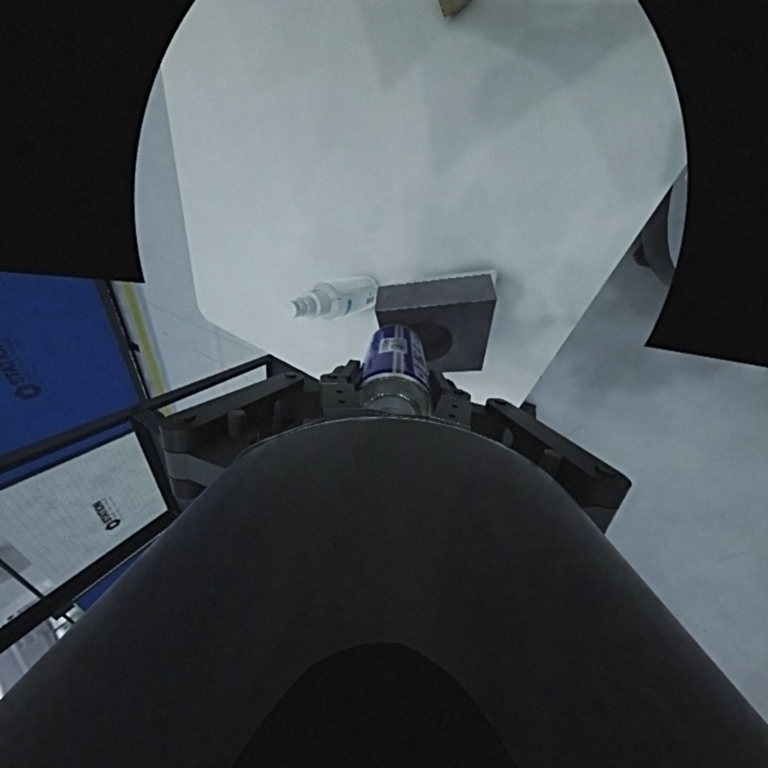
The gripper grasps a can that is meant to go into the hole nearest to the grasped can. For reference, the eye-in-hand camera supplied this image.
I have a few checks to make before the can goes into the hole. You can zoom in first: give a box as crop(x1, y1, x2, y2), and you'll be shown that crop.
crop(270, 290, 500, 520)
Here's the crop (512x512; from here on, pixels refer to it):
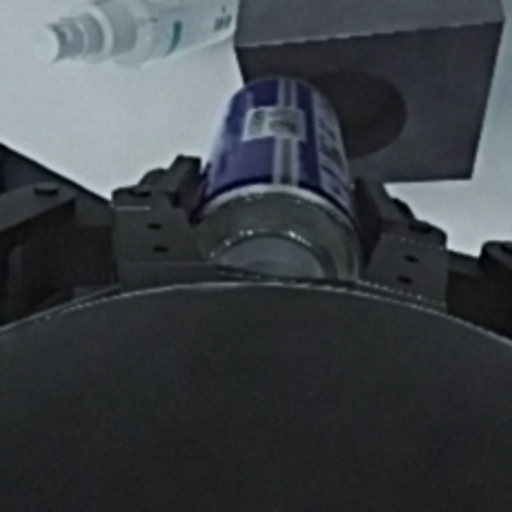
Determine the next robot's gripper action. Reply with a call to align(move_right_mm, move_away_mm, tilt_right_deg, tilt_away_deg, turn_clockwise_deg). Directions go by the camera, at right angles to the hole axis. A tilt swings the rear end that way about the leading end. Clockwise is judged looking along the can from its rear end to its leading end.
align(24.1, 5.9, -2, 27, 0)
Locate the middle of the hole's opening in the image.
x=341, y=119
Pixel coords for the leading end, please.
x=277, y=133
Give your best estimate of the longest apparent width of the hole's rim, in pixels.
129
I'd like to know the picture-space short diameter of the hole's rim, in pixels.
88
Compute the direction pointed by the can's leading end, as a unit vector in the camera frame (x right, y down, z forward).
[0.06, -0.48, 0.87]
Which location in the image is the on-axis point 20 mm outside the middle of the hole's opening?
x=342, y=159
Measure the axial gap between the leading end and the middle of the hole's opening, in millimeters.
13
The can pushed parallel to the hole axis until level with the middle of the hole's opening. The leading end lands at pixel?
x=279, y=108
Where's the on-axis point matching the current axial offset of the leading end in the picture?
x=342, y=144
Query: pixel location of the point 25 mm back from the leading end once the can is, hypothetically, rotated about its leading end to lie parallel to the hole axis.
x=274, y=187
